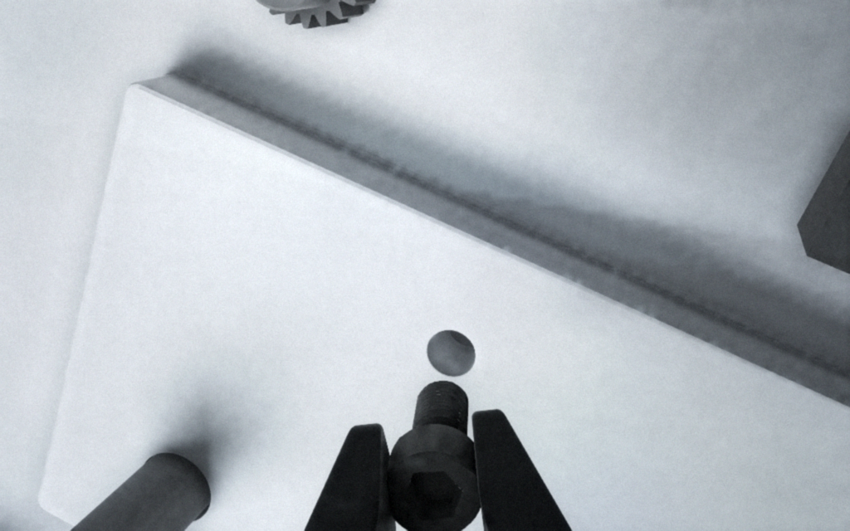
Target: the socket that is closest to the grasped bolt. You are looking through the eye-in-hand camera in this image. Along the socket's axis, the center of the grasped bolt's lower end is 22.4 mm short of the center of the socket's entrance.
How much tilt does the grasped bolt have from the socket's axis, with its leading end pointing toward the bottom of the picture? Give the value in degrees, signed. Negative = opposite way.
3

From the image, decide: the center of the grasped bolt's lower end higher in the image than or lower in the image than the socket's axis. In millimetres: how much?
Higher, 1.8 mm

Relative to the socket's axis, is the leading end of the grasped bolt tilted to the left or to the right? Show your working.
Leading end at (442, 402)
20 mm back along its center line: (436, 464)
If it were straight, that would be at (403, 467)
The difference has a component of 31.7 px to the right
At about 7.04 px/mm, that's 31.7 / 7.04 = 4.5 mm
Its back end leans asin(4.5 / 20) = 13° that way, so its leading end points to the left
Answer: Left

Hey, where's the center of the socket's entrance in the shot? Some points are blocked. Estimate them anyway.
(451, 353)

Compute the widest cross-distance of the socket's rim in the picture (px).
49 px

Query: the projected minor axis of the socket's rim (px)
43 px

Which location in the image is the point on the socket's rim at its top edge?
(451, 330)

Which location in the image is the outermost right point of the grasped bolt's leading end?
(468, 403)

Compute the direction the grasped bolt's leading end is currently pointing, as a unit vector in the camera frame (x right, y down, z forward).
[0.06, -0.27, 0.96]

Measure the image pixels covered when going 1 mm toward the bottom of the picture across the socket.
5.0

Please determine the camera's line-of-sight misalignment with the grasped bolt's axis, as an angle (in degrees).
25°

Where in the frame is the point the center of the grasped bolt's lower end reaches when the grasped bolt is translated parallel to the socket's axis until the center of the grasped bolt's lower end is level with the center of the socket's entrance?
(476, 347)
